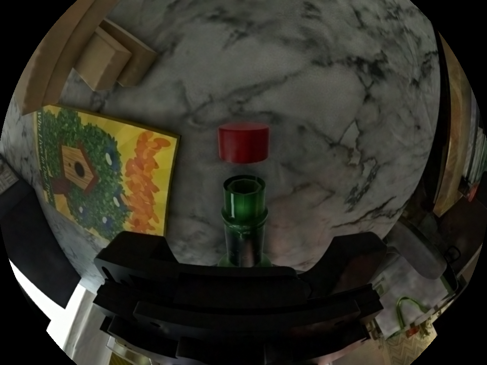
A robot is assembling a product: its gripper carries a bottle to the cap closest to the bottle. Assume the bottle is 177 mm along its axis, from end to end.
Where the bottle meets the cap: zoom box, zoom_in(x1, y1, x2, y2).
zoom_in(180, 110, 360, 290)
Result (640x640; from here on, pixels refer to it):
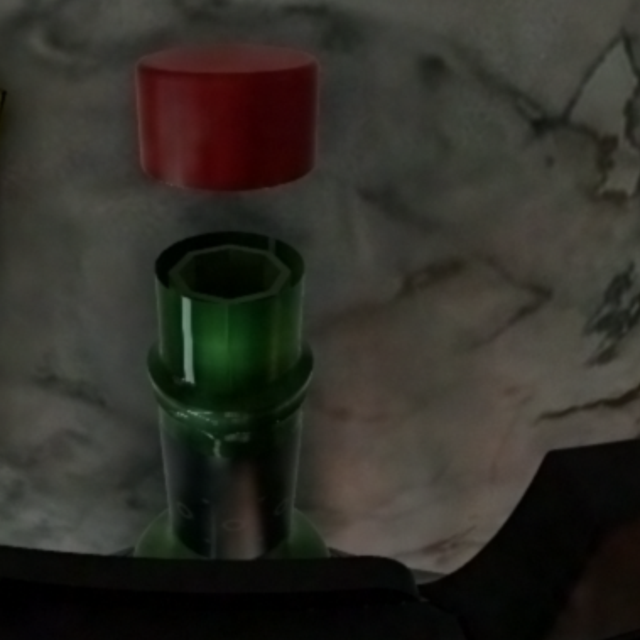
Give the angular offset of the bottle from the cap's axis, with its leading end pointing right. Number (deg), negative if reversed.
0
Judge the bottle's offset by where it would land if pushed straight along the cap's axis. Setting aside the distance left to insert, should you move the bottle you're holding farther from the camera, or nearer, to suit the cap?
Nearer
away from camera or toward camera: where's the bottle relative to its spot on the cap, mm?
away from camera, 1.6 mm
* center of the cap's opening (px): x=228, y=158
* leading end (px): x=229, y=263
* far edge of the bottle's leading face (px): x=229, y=231
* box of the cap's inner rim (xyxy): [144, 134, 313, 190]
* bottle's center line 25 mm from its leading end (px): x=230, y=392
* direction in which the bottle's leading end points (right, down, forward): [-0.01, -0.88, -0.47]
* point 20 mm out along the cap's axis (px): x=230, y=286
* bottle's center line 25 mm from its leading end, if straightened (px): x=231, y=391
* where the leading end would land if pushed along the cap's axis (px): x=228, y=154
